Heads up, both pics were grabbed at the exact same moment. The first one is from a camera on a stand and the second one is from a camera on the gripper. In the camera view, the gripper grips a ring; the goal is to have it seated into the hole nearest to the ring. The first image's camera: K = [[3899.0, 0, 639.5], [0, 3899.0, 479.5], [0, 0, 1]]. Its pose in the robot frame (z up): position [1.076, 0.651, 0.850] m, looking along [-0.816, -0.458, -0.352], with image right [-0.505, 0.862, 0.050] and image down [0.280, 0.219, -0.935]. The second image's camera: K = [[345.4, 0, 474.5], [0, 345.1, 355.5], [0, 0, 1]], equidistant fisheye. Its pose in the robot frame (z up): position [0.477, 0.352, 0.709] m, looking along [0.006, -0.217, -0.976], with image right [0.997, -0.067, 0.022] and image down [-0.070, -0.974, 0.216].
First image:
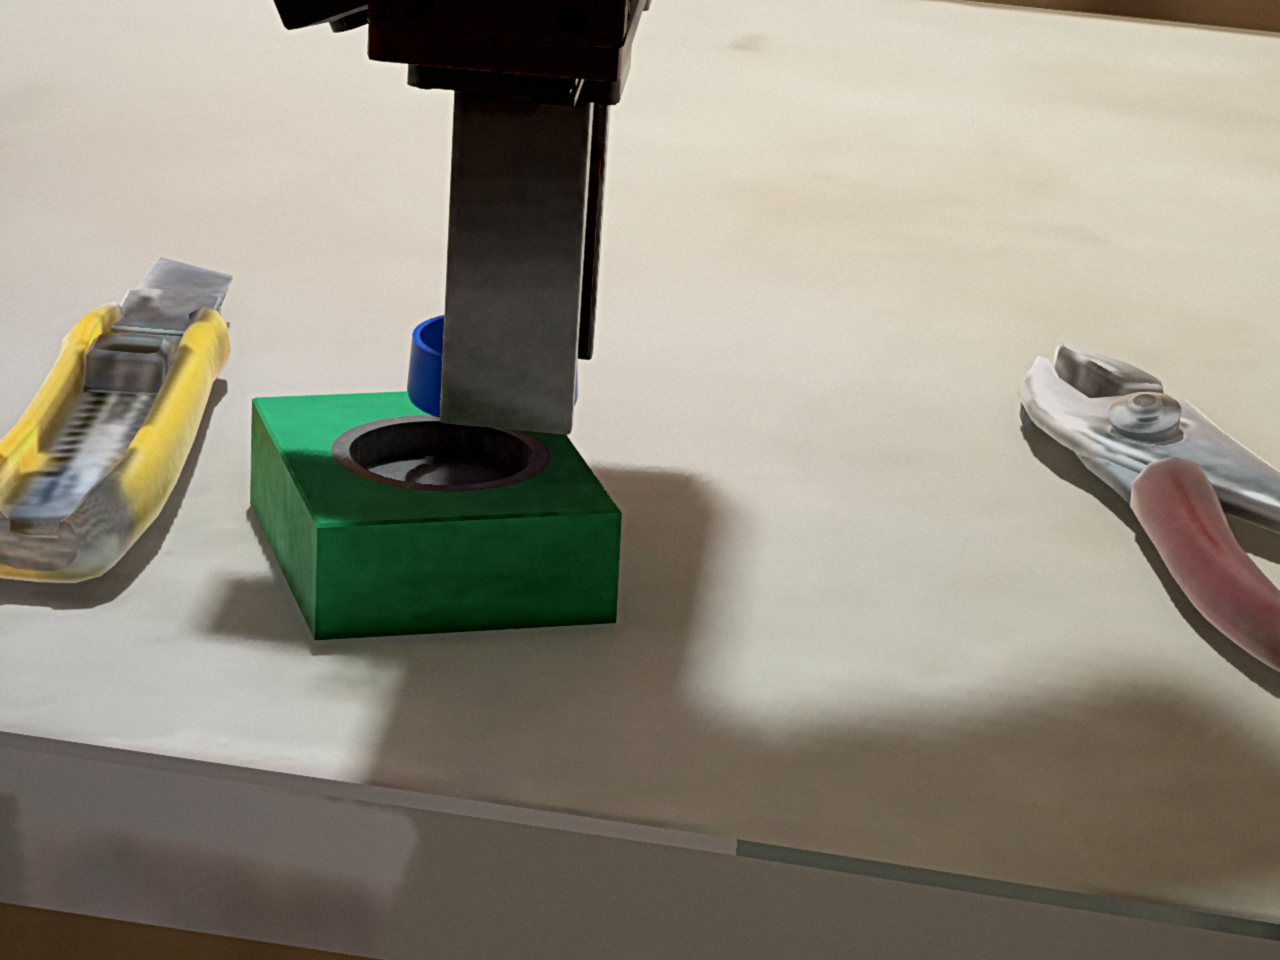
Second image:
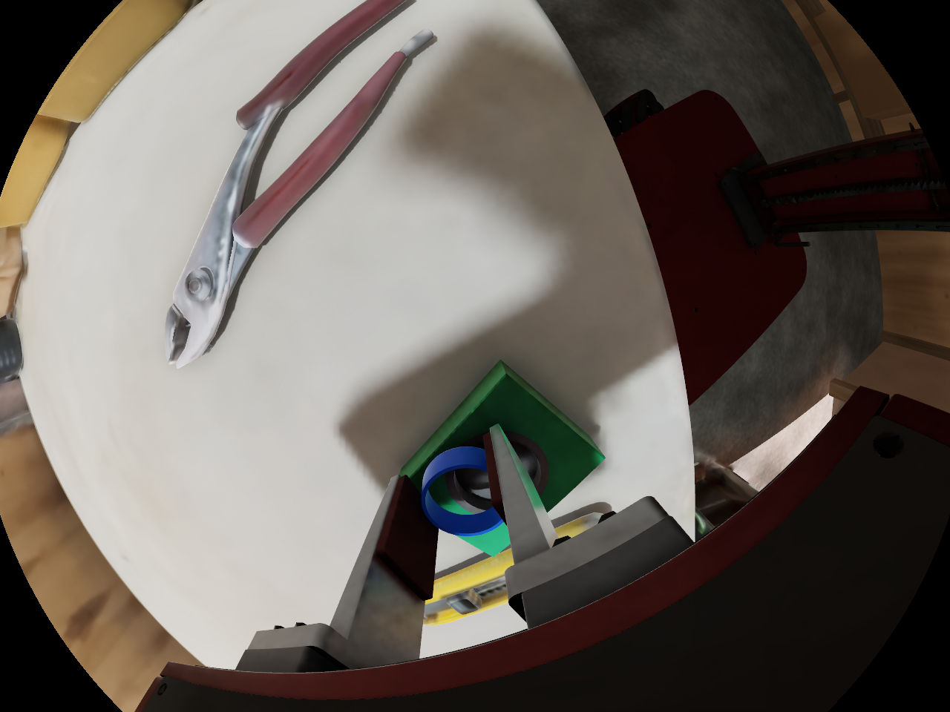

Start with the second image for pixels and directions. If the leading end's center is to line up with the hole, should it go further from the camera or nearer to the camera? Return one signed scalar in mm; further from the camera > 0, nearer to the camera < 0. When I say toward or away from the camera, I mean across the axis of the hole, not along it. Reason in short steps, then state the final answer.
The second image: leading end at [466, 484], hole at [497, 477]
The first image: leading end at [492, 397], hole at [441, 452]
Let g be the gap along the axis, d the offset away from the second image's camera, and s the offset to the right in the second image
s ≈ -12.1 mm
In the second image it looks 0.9 mm out along the axis: 0.54 g + 0.84 d + 0.07 s = 0.9
In the first image it looks 11.0 mm out along the axis: 0.94 g + 0.18 d - 0.29 s = 11.0
Solving: g = 8.6 mm, d = -3.5 mm
So: 3.5
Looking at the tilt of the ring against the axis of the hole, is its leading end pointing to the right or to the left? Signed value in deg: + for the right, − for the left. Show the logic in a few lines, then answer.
Leading end at [466, 484]
10 mm back along its center line: [467, 499]
If it were straight, that would be at [466, 499]
The difference has a component of 0.2 px to the right
At about 2.86 px/mm, that's 0.2 / 2.86 = 0.1 mm
Its rear end leans asin(0.1 / 10) = 1° that way, so its leading end points to the left
So: -1
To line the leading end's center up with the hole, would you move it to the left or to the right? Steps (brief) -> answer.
Leading end at [466, 484], hole at [497, 477]
Gap along the axis ≈ 8.6 mm
Pushed straight in, it lands at [466, 472]
Its miss has a component of 30.4 px to the left
Scale that way ≈ 2.51 px/mm
Offset = 30.4 / 2.51 = 12.1 mm
So: Right
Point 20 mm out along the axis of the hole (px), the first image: [444, 353]
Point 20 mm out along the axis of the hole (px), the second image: [502, 507]
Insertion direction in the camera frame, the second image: [-0.02, -0.22, 0.98]
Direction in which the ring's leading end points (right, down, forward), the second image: [-0.03, -0.21, 0.98]
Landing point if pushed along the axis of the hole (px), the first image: [490, 439]
